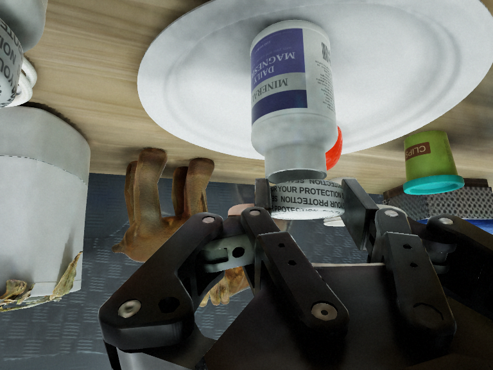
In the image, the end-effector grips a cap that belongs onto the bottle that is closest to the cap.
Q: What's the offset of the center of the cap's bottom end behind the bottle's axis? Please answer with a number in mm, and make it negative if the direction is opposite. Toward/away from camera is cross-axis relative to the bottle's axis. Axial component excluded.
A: 7
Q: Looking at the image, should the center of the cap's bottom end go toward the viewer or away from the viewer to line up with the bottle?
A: Toward
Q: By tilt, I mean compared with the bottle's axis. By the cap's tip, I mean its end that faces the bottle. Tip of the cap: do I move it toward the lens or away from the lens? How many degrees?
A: Away from the lens, 2°
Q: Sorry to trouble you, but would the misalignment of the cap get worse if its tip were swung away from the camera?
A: No
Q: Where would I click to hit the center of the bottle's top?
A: (295, 177)
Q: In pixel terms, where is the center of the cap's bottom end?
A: (304, 187)
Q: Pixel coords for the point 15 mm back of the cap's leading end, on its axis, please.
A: (306, 214)
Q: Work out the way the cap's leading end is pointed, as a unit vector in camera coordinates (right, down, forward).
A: [-0.01, -0.97, 0.23]
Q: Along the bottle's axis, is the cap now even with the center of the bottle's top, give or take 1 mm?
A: No
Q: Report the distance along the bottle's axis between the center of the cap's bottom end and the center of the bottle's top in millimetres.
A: 4 mm
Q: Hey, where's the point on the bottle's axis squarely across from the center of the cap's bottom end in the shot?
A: (295, 184)
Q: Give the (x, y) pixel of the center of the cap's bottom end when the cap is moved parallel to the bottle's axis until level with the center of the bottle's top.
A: (304, 181)
